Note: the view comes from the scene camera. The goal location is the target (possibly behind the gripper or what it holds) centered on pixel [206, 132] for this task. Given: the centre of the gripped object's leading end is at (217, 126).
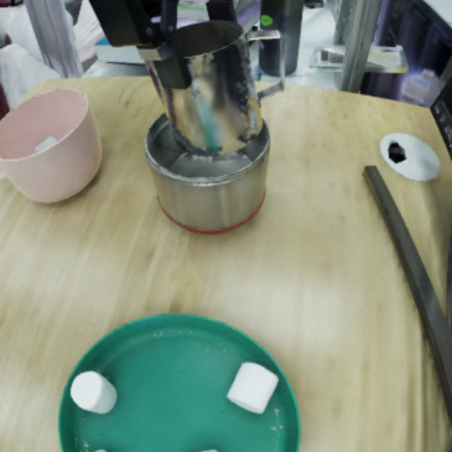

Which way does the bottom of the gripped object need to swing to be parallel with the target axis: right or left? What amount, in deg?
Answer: 8° left

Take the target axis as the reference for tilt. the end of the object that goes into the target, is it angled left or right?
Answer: right

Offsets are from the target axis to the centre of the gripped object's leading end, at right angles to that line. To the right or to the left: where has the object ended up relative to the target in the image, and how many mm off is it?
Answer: To the right, 9.9 mm

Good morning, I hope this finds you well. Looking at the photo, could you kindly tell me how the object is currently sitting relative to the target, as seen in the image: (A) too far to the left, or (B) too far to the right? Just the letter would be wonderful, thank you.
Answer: B

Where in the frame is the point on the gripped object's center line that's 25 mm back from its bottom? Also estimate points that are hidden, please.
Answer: (212, 102)

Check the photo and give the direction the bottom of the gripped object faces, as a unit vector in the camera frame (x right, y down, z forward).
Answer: [0.17, 0.61, 0.78]

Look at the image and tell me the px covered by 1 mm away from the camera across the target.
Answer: 0.7

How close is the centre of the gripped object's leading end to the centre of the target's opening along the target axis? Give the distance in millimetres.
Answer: 7.8 mm

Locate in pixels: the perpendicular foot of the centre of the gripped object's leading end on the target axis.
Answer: (206, 126)

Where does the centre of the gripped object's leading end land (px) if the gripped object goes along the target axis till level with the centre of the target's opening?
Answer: (217, 132)

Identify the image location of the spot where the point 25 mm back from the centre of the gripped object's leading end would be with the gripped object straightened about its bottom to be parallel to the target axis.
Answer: (216, 102)
